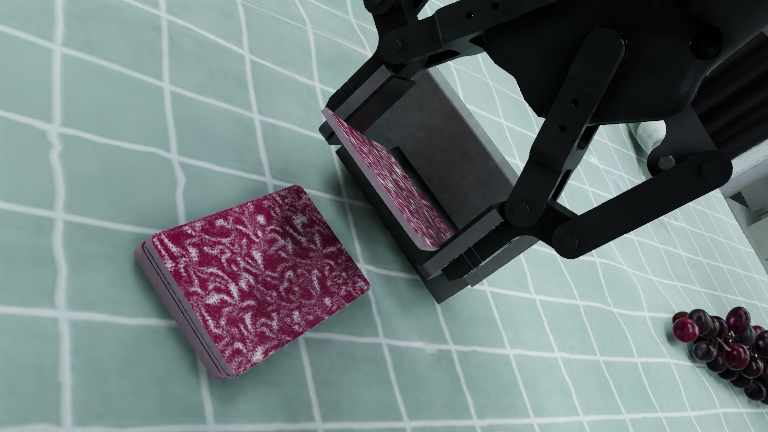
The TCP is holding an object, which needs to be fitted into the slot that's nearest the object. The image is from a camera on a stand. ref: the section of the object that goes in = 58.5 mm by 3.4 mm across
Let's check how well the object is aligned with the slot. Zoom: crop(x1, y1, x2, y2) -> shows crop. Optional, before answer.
crop(320, 60, 570, 310)
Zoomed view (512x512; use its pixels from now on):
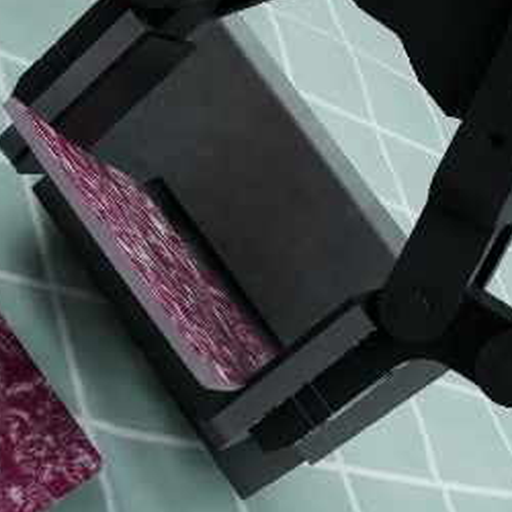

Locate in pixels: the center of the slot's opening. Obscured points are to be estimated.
(227, 285)

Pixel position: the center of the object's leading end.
(207, 280)

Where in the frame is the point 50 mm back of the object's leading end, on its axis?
(155, 259)

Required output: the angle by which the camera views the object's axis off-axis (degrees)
12°

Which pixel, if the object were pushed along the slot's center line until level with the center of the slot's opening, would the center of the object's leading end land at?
(222, 276)

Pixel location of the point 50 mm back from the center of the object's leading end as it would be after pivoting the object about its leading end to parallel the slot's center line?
(133, 304)

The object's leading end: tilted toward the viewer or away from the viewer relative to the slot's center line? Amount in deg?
away, 8°

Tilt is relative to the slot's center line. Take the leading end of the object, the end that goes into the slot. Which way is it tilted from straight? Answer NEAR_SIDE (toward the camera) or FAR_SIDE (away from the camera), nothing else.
FAR_SIDE

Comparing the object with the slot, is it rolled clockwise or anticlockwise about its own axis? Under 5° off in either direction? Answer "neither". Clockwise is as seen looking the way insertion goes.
neither

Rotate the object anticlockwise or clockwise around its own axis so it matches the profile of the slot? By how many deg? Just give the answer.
clockwise, 3°

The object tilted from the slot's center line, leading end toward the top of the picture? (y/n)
no

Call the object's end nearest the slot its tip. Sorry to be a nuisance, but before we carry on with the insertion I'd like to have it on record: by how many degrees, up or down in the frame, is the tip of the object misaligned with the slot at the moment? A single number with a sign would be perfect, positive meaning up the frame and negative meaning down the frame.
-8°

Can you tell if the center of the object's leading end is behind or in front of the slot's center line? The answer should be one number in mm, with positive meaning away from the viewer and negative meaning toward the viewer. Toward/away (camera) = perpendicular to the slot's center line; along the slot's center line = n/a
0
